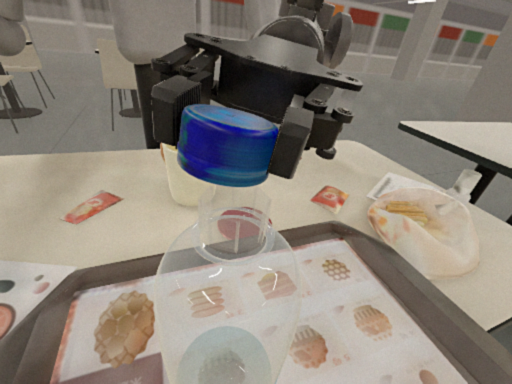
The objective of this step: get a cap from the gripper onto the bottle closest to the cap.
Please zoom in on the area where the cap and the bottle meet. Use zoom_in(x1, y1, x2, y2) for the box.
zoom_in(140, 100, 320, 280)
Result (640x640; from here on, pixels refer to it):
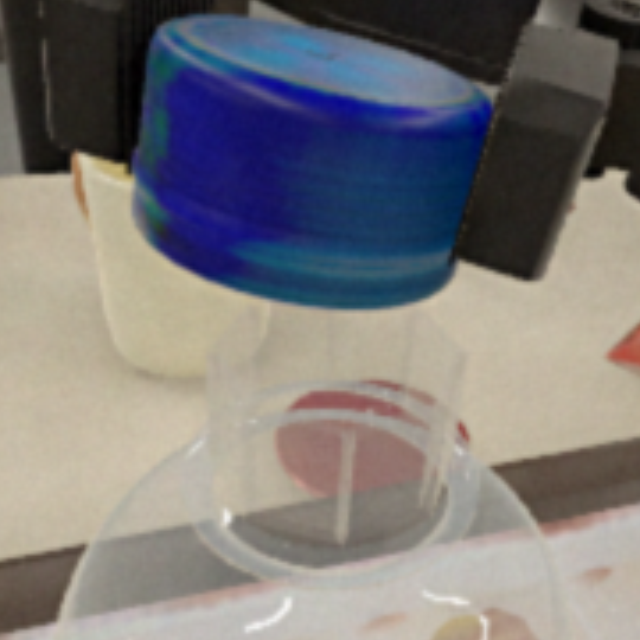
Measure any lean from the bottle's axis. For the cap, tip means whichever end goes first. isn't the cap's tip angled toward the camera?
yes
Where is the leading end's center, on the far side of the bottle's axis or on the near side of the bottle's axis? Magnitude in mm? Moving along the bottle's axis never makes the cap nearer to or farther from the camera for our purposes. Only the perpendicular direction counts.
5 mm to the far side
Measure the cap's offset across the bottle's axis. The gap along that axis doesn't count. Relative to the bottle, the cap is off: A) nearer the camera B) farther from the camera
B
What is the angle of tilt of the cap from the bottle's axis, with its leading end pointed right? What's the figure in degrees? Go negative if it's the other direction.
-8
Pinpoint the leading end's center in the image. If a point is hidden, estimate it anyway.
(299, 234)
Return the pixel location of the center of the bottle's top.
(340, 353)
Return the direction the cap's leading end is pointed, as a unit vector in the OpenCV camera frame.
[-0.23, 0.86, 0.45]
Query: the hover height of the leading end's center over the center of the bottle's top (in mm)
11
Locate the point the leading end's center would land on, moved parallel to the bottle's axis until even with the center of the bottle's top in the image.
(296, 326)
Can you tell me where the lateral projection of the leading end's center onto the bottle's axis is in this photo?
(346, 259)
